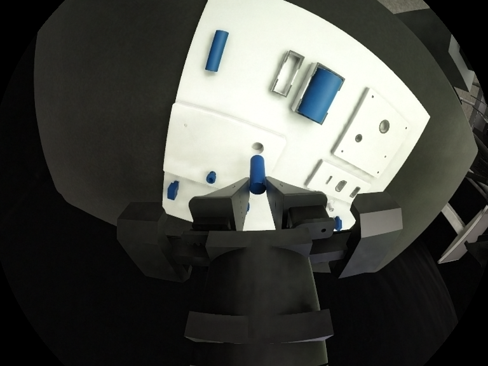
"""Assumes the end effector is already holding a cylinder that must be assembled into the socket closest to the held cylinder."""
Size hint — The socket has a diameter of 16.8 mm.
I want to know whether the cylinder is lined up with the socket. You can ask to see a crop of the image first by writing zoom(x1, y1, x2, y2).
zoom(210, 120, 310, 220)
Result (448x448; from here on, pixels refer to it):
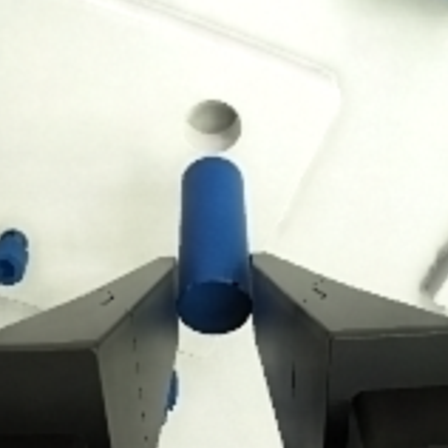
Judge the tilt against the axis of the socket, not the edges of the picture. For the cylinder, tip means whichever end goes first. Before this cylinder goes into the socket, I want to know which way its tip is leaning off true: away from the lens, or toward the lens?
Toward the lens
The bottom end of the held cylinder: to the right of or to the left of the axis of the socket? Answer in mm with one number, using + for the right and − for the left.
-0.4
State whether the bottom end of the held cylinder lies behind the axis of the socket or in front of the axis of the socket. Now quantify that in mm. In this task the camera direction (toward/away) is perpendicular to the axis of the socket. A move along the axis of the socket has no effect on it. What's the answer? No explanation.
behind, 3.8 mm
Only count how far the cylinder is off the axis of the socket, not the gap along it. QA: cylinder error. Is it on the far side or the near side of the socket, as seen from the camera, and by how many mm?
Far side, 3.8 mm
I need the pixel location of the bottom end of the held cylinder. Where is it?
(212, 181)
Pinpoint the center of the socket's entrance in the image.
(211, 127)
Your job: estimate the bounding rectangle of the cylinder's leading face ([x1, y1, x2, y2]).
[181, 155, 243, 207]
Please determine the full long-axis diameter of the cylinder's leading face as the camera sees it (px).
62 px
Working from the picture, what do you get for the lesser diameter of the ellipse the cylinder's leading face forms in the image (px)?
52 px
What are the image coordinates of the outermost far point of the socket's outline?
(212, 154)
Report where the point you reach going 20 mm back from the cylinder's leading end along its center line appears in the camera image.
(213, 227)
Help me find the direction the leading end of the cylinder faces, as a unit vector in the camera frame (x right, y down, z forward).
[0.05, -0.64, 0.77]
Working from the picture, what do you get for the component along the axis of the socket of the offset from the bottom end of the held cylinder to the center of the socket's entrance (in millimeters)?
25.4 mm
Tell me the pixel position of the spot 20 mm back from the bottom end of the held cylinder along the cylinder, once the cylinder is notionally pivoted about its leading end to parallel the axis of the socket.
(214, 222)
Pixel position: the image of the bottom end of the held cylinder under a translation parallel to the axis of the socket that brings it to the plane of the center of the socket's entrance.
(210, 139)
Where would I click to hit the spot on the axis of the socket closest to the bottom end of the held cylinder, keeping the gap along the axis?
(213, 168)
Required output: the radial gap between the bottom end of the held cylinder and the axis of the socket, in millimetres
3.8 mm
